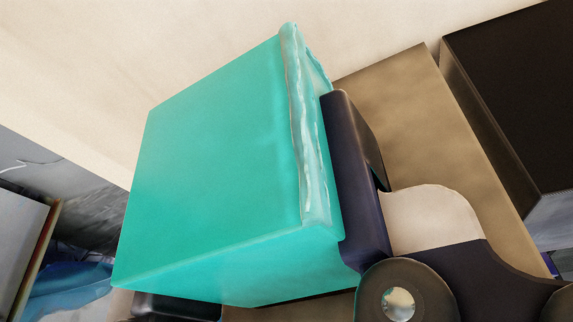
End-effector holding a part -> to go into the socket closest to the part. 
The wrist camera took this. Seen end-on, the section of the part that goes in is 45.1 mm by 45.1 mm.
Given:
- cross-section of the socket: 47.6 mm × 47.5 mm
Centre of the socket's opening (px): [312, 220]
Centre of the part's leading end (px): [307, 215]
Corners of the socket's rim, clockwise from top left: [250, 180], [365, 139], [406, 282], [253, 310]
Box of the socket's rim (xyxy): [250, 139, 406, 310]
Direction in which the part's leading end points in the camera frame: [0.51, 0.45, 0.74]
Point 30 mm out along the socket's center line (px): [265, 184]
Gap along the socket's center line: 9 mm
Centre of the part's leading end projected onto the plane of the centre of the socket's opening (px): [319, 224]
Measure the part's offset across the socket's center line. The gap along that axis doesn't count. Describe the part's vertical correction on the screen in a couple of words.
Move it up
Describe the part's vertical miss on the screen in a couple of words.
Too far down
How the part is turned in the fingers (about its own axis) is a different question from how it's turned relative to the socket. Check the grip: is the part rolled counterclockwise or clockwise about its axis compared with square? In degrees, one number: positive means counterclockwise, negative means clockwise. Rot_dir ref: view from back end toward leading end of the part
0.5
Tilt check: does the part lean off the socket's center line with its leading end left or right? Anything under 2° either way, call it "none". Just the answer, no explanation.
Right
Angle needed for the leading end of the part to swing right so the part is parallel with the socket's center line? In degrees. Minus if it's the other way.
-2.5
